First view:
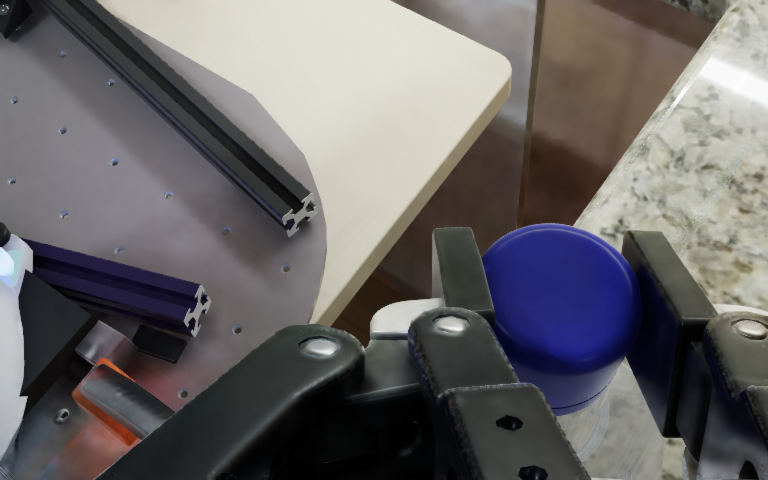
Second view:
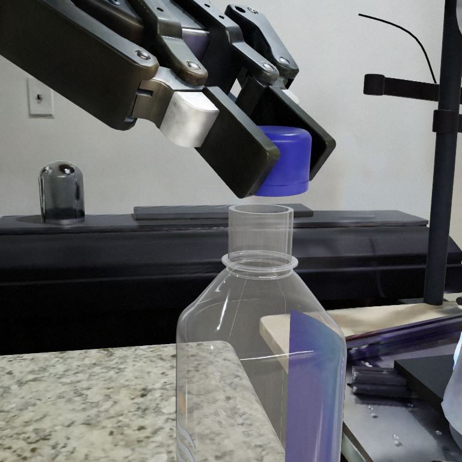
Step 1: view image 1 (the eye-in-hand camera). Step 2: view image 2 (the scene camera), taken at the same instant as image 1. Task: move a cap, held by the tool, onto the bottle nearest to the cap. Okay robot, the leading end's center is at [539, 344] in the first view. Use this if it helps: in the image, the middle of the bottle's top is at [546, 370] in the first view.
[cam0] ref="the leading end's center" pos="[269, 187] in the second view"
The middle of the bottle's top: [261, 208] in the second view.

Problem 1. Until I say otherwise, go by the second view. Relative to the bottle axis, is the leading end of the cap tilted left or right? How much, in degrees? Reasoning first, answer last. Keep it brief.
Leading end at [269, 187]
20 mm back along its center line: [271, 135]
If it were straight, that would be at [271, 134]
The difference has a component of 0.2 px left
At about 2.67 px/mm, that's 0.2 / 2.67 = 0.1 mm
Its back end leans asin(0.1 / 20) = 0° that way
So: 0°

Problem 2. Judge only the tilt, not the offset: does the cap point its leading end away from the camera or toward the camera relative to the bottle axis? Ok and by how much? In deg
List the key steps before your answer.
If it were straight, the cap would be seen about 83° from end-on
It's seen about 77° from end-on
Its back end leans 83 - 77 = 6° toward the camera, so its leading end points away from the camera
So: 6° away
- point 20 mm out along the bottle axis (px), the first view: [555, 331]
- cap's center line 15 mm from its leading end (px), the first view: [553, 307]
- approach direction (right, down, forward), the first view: [0.08, 0.49, 0.87]
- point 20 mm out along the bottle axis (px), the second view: [262, 156]
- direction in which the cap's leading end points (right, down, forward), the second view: [-0.01, 0.95, 0.32]
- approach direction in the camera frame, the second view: [-0.02, 0.98, 0.20]
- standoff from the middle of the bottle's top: 8.3 mm
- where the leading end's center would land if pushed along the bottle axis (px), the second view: [268, 208]
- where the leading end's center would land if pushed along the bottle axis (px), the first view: [536, 360]
